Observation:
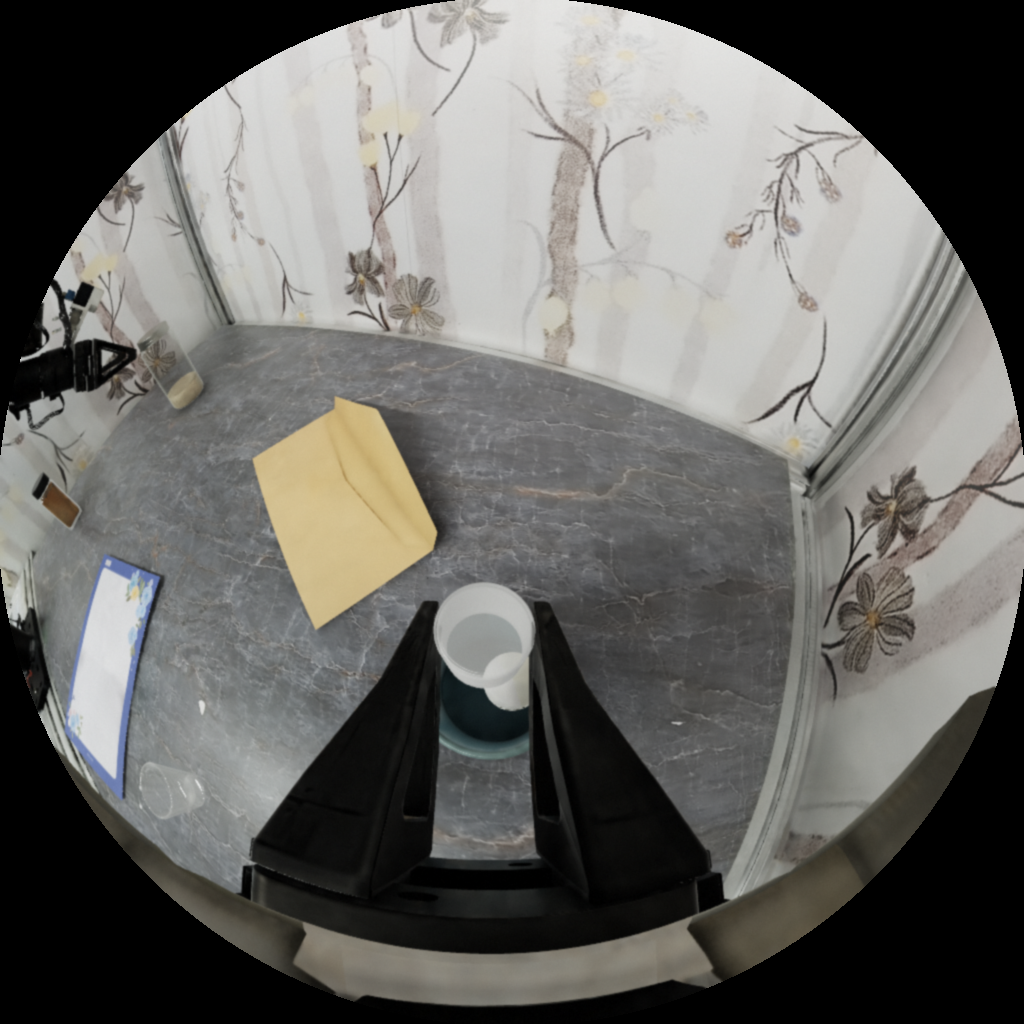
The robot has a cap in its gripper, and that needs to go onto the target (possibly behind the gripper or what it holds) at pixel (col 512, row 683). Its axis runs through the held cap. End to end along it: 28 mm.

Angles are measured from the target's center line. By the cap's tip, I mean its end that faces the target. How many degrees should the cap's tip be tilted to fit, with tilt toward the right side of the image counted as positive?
4°
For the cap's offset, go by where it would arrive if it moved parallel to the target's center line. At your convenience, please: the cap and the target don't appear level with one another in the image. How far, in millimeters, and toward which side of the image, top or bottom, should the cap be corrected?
Toward the bottom, 8.7 mm
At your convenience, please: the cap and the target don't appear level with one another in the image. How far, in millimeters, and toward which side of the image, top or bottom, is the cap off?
Toward the top, 8.7 mm
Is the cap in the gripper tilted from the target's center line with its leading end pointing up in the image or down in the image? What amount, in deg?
0 degrees
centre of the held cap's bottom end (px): [484, 649]
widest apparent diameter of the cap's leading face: 80 px
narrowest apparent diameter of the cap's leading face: 77 px
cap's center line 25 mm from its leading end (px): [484, 630]
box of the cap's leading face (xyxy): [444, 611, 524, 688]
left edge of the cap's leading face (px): [444, 647]
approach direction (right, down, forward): [-0.01, 0.54, 0.84]
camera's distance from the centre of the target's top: 14.0 cm
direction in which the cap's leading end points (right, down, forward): [-0.07, 0.54, 0.84]
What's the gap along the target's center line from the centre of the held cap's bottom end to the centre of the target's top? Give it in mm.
Hard to tell from nearly end-on: roughly 20 to 36 mm. A look from the side would settle it.
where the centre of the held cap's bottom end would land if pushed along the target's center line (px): [488, 661]
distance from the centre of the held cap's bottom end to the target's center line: 12.5 mm
